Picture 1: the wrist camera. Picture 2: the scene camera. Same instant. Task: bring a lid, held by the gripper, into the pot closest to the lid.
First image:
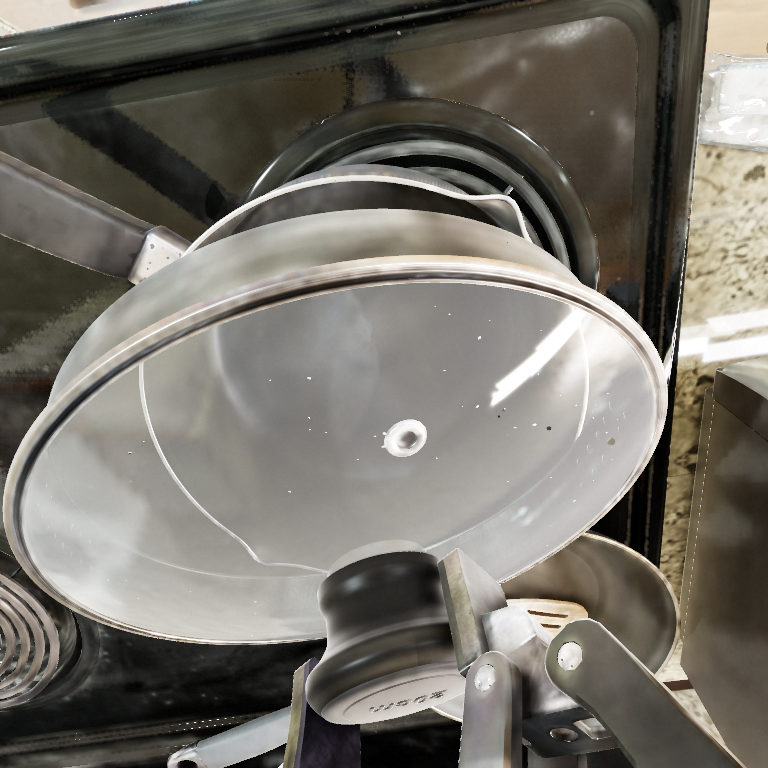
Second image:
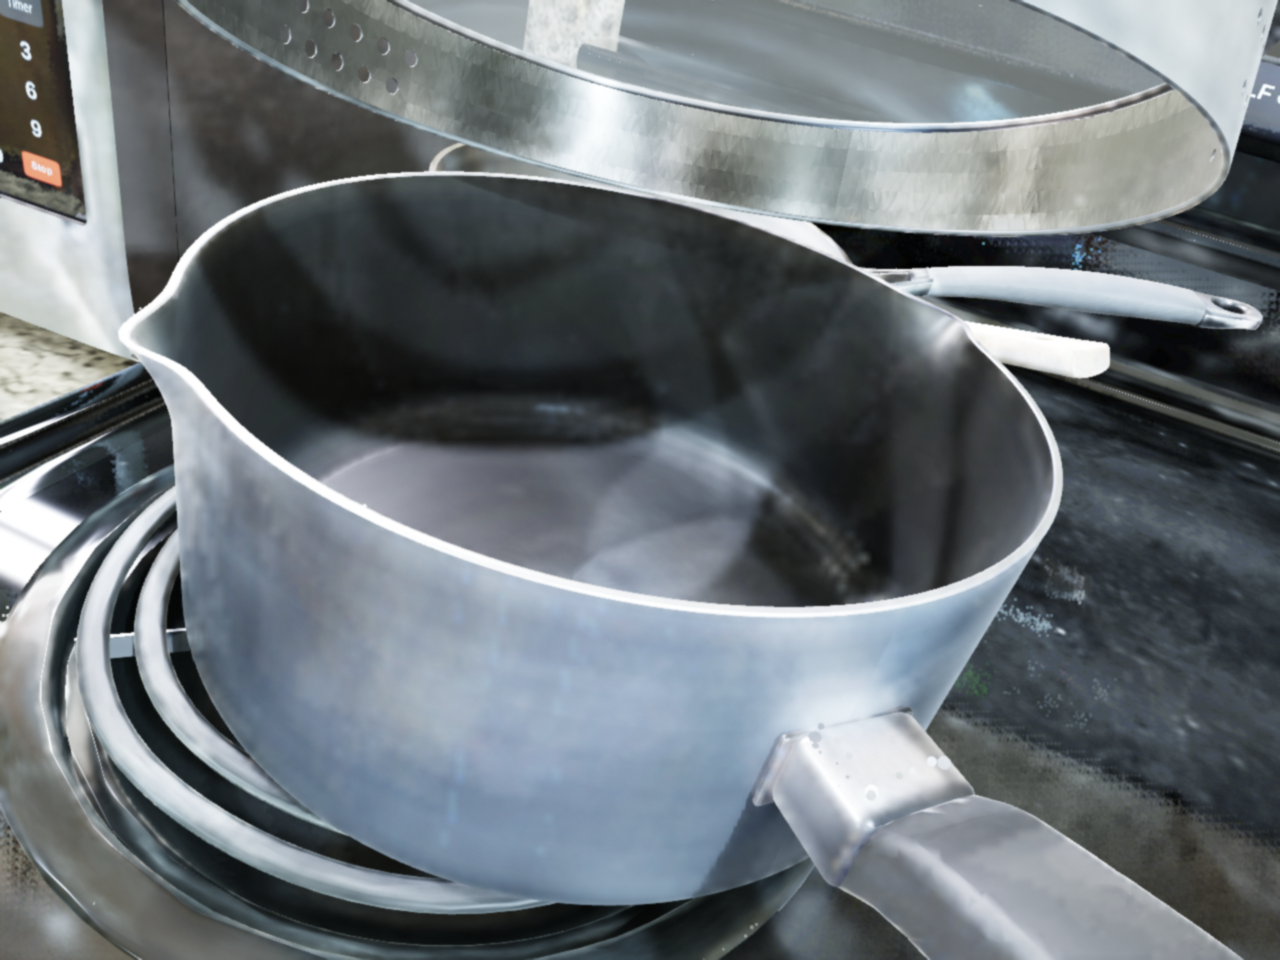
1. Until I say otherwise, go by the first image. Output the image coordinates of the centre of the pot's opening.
(366, 409)
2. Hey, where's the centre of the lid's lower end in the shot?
(353, 452)
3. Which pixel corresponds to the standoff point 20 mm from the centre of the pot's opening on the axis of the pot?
(365, 432)
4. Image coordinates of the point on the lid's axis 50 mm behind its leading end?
(381, 582)
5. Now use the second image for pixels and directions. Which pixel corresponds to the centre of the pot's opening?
(635, 325)
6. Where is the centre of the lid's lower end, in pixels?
(680, 131)
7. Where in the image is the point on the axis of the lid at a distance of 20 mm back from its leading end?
(701, 30)
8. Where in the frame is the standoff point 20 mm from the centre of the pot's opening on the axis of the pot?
(653, 246)
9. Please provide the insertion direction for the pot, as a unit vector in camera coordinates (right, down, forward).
[-0.21, 0.82, 0.53]
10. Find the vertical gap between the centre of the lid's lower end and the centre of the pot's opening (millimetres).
48 mm
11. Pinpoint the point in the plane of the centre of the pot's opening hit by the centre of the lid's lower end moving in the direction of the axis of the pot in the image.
(633, 341)
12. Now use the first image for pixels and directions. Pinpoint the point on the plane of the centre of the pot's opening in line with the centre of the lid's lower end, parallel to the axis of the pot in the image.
(357, 394)
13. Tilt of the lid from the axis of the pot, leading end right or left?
left
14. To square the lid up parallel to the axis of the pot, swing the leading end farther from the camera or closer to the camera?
farther
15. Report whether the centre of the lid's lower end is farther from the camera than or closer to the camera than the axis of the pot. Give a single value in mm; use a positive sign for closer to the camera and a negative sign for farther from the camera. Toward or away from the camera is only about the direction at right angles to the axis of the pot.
8
